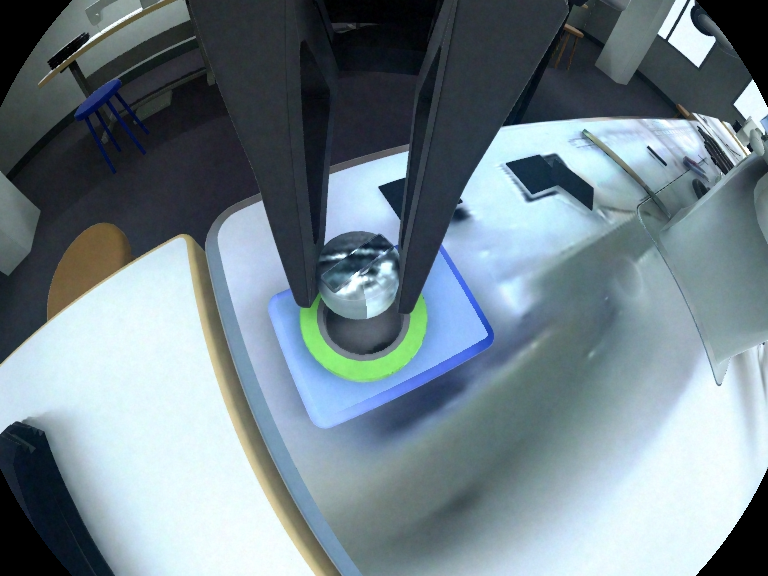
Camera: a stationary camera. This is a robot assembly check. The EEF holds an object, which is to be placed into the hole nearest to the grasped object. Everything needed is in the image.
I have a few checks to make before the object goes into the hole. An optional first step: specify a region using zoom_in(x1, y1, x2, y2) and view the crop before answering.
zoom_in(230, 170, 450, 390)
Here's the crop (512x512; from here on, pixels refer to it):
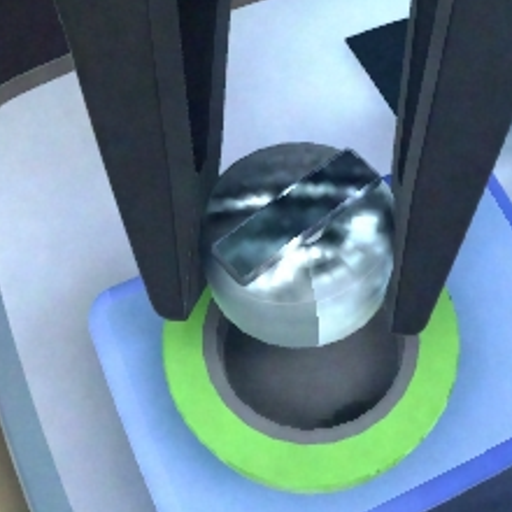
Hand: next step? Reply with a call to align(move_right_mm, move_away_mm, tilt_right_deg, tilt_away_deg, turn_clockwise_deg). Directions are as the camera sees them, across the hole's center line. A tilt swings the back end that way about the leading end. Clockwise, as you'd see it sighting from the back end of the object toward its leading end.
align(1.1, -8.1, 0, -3, 0)
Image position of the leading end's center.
[299, 261]
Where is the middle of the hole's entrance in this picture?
[310, 335]
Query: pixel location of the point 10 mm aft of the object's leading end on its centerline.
[298, 221]
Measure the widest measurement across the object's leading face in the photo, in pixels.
187 px
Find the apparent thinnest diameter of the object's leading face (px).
167 px
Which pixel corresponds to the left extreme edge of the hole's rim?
[216, 338]
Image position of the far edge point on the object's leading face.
[298, 181]
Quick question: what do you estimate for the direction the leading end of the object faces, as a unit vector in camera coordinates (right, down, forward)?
[-0.06, 0.42, 0.90]
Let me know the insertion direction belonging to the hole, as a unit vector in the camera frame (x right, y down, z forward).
[-0.06, 0.37, 0.93]
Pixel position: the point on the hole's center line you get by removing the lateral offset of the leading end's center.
[310, 324]
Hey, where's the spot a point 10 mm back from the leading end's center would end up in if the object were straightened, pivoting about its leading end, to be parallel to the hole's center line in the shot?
[298, 225]
